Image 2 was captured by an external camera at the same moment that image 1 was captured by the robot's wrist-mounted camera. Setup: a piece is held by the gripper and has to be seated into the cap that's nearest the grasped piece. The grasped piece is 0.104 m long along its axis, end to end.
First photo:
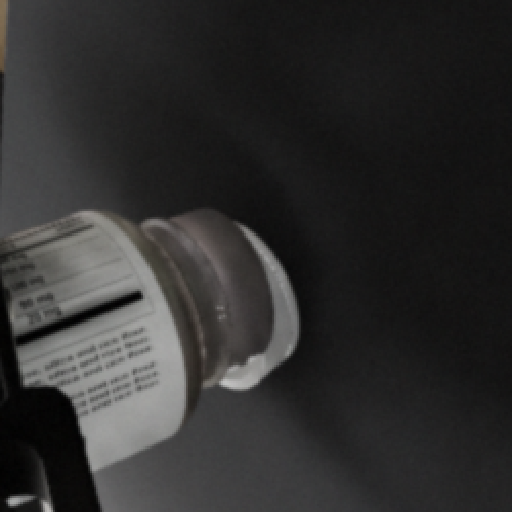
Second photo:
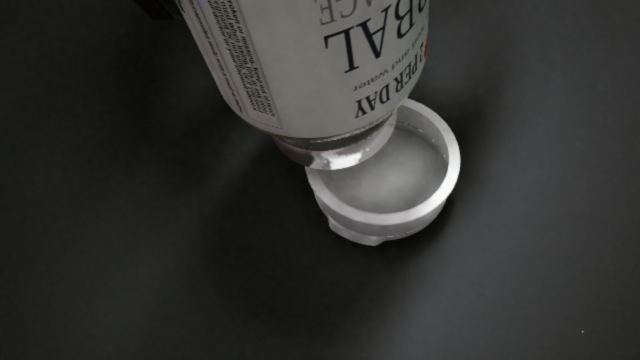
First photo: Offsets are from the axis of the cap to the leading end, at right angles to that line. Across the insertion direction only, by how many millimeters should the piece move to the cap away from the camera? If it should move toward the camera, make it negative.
+17.4 mm
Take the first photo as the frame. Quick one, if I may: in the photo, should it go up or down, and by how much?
Down, 3.9 mm
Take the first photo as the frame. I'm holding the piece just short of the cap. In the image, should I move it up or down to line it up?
down
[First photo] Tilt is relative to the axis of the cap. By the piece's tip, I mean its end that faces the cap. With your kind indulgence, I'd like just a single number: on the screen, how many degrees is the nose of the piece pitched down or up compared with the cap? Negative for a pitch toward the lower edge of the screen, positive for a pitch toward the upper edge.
-5°
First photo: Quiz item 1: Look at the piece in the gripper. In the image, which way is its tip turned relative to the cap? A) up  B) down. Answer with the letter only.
B
